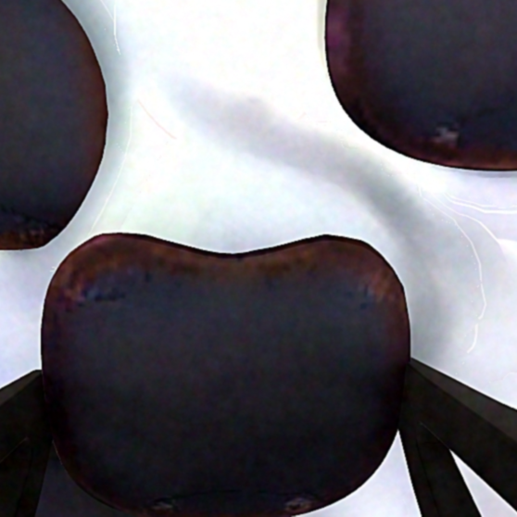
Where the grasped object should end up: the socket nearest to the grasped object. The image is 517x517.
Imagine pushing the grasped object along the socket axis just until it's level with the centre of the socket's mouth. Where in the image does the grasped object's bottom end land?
[243, 322]

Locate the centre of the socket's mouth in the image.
[291, 327]

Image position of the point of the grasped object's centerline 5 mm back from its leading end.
[225, 397]

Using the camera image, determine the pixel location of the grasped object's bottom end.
[225, 382]

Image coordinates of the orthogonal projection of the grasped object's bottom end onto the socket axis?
[282, 388]

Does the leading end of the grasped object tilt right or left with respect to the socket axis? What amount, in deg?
11° left

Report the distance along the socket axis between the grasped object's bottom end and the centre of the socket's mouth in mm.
26.4 mm

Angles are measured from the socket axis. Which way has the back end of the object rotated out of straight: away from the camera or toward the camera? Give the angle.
Away from the camera, 3°

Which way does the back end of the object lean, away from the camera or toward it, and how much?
Away from the camera, 3 degrees.

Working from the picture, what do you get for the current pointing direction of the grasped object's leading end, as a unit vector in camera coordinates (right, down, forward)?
[-0.05, -0.40, 0.92]
